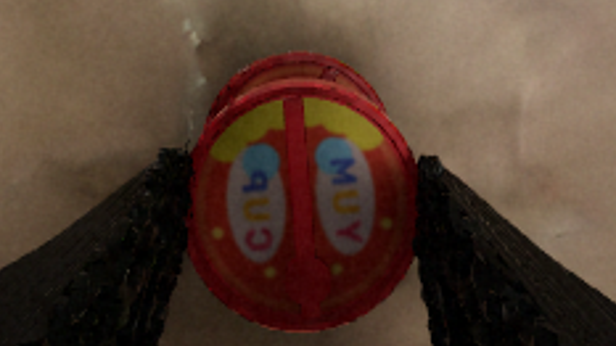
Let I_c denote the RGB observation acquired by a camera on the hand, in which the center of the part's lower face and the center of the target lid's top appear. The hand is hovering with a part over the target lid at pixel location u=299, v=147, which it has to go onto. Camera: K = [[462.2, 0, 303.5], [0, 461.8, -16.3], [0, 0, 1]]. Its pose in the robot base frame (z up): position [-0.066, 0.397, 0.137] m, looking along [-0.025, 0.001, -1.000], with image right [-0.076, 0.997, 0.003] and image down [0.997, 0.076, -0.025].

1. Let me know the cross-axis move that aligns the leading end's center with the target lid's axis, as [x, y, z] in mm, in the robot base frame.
[-2.5, -0.8, 0.0]
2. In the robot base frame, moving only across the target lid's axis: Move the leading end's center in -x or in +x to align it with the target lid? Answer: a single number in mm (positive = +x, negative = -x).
-2
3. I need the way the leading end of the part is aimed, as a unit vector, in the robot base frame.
[0.01, 0.01, -1.00]
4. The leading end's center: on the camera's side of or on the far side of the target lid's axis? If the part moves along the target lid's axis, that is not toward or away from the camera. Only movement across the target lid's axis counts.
Far side
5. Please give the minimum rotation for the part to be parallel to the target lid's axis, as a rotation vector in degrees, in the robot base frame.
[0, 1, 0]
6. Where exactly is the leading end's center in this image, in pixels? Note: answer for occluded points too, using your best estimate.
(301, 194)
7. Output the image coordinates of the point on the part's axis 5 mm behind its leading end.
(301, 204)
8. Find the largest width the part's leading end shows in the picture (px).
236
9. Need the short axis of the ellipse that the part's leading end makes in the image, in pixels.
230
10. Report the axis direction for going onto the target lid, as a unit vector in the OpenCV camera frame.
[0.00, 0.02, 1.00]
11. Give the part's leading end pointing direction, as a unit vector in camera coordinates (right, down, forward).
[0.00, 0.04, 1.00]
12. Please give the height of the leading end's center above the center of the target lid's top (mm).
23
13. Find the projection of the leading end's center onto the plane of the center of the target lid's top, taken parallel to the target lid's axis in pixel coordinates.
(302, 157)
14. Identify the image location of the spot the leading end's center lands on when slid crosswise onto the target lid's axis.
(299, 182)
